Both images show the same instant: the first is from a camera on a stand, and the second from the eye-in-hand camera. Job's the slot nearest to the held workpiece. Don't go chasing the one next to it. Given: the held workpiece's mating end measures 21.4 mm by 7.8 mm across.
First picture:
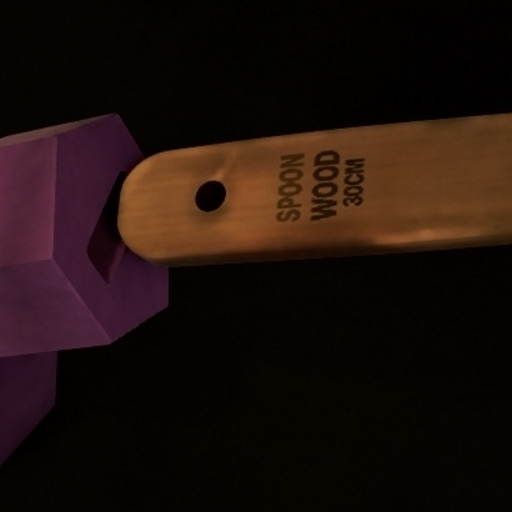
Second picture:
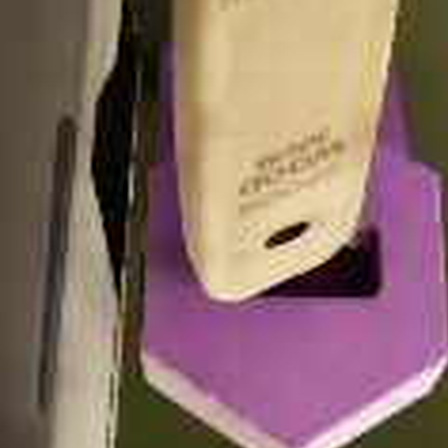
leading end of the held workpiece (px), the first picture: [125, 213]
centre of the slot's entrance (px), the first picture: [115, 225]
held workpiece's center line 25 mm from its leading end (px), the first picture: [244, 201]
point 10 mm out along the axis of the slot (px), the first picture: [160, 218]
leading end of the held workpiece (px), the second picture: [270, 257]
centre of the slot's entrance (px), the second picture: [292, 258]
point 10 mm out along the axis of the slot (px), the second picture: [295, 240]
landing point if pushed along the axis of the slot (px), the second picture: [270, 259]
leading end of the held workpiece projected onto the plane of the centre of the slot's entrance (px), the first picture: [119, 214]

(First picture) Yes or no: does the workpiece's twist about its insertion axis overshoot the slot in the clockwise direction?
No

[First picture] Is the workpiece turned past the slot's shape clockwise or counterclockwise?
counterclockwise

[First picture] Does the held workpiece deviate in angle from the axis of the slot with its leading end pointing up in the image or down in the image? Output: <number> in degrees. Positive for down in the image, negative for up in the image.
-3

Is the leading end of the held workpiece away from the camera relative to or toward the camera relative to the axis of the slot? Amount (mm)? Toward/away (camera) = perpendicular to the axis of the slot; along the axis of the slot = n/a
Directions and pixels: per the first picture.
2.1 mm away

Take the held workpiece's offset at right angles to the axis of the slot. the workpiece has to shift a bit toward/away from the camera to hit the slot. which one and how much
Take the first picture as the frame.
toward, 2.1 mm

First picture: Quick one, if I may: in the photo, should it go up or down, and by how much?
Down, 2.0 mm

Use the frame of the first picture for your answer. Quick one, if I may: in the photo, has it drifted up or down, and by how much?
Up, 2.0 mm

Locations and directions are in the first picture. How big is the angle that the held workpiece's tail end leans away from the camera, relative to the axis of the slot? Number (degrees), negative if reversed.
2
